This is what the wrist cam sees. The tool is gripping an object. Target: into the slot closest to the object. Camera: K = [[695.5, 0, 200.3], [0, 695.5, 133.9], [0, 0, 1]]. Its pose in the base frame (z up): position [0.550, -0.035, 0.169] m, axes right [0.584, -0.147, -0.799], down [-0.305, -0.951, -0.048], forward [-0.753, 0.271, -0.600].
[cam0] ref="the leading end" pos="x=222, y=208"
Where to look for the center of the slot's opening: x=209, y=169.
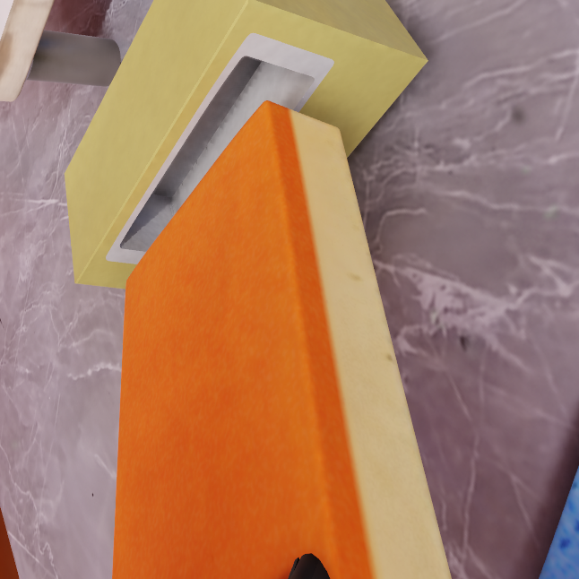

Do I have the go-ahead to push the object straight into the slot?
Not yet. Swing the object's tail end 9° right and 3° to the far side, pivoting on its leading end. Shift the object 2.3 mm to the far side. Then push it straight in.

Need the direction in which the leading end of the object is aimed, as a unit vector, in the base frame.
[-0.37, 0.85, -0.37]

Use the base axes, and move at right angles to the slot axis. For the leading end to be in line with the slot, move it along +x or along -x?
-x

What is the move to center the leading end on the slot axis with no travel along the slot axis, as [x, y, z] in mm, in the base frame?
[-1.7, -1.2, -1.1]

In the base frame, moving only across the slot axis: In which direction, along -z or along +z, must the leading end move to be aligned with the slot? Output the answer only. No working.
-z

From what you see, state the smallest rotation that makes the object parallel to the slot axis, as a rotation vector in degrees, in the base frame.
[8, 5, 3]

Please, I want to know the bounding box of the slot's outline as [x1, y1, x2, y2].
[117, 53, 317, 257]

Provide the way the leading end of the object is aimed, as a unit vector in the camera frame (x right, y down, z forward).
[-0.04, -0.68, 0.73]

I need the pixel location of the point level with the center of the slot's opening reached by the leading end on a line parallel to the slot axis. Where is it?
x=209, y=163
